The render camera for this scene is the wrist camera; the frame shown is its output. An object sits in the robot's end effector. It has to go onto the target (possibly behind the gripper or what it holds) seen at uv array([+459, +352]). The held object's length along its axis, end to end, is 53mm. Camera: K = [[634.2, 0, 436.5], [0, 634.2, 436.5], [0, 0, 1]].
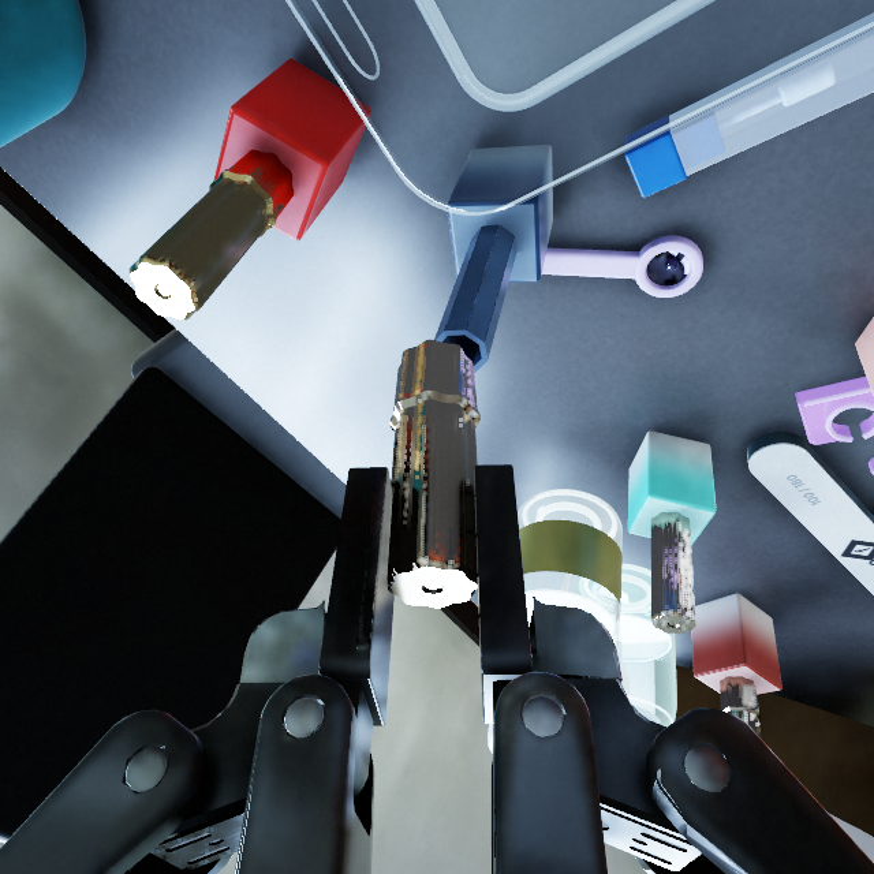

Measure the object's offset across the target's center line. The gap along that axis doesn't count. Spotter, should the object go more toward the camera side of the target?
No

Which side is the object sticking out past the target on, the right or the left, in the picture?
left

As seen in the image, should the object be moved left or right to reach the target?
Right

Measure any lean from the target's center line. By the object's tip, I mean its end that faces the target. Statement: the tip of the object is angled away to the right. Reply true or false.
false
